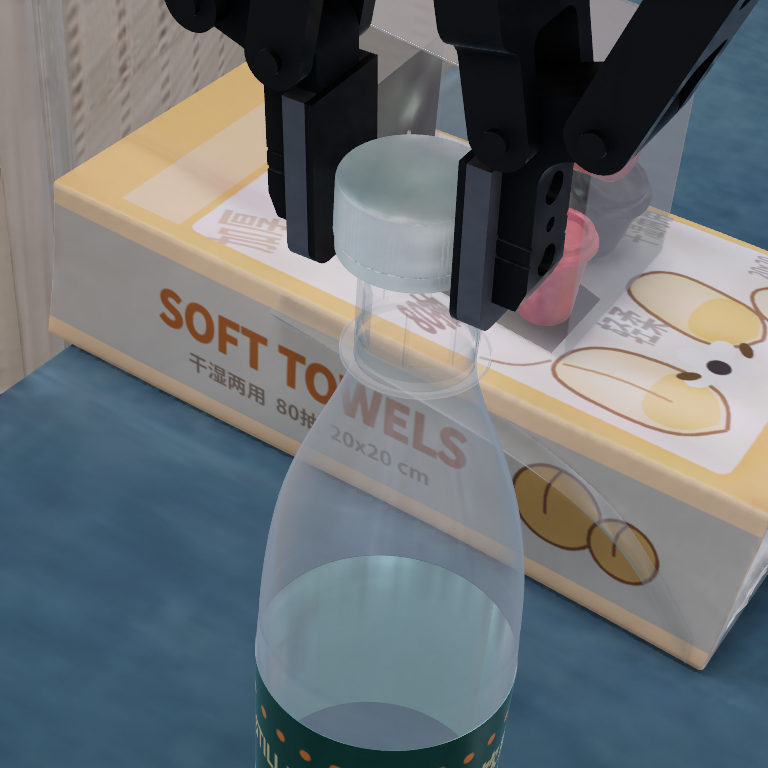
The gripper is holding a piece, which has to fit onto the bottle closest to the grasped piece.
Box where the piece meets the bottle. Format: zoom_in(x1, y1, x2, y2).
zoom_in(270, 70, 580, 380)
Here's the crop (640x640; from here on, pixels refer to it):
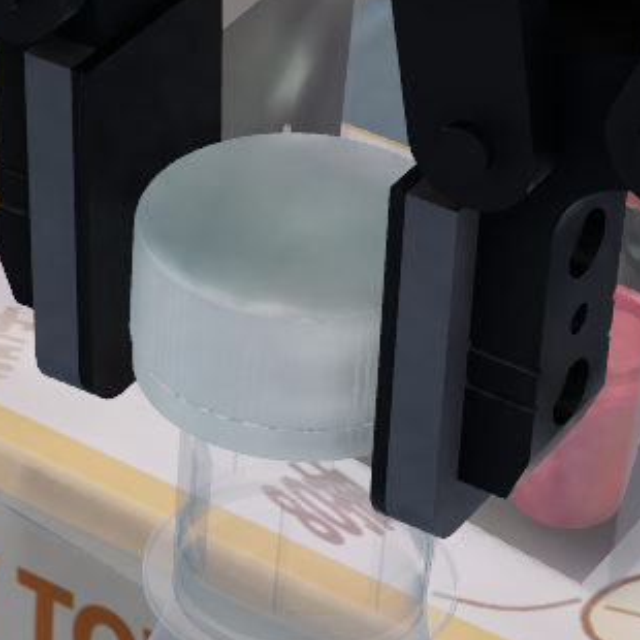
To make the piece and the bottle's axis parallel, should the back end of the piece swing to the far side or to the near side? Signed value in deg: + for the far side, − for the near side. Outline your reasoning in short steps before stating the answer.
Lower end at (295, 367)
10 mm back along its center line: (301, 277)
If it were straight, that would be at (303, 277)
The difference has a component of 0.9 px to the near side
At about 5.85 px/mm, that's 0.9 / 5.85 = 0.2 mm
Its back end leans asin(0.2 / 10) = 1° that way, so its lower end points to the far side
So: 1
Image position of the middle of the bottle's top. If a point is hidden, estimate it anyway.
(314, 427)
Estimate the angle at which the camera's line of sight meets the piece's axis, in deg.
55°
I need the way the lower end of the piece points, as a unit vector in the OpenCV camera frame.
[-0.05, 0.77, 0.63]
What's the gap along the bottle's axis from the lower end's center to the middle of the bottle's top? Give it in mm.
7.2 mm
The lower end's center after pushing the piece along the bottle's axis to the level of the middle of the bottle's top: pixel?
(289, 429)
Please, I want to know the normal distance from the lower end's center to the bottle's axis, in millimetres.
2.4 mm
